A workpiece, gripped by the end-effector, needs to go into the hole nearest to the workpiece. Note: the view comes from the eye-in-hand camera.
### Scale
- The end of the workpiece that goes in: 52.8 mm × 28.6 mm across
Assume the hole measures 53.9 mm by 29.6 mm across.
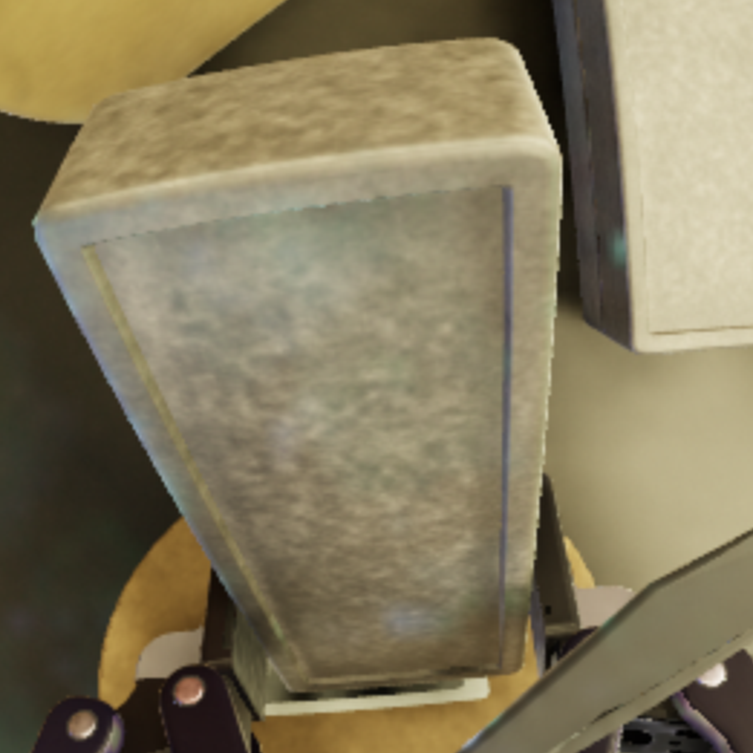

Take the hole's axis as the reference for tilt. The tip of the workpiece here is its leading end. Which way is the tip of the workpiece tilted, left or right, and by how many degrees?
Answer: Right, 2 degrees
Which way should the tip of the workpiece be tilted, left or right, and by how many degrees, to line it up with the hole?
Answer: Left, 2 degrees
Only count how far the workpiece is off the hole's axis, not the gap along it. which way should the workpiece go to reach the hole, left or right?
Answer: left
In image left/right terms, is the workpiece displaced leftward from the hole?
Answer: No
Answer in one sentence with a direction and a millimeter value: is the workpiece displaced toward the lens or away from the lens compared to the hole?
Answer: It is displaced 3.4 mm toward the lens.
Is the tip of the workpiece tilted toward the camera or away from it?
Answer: away
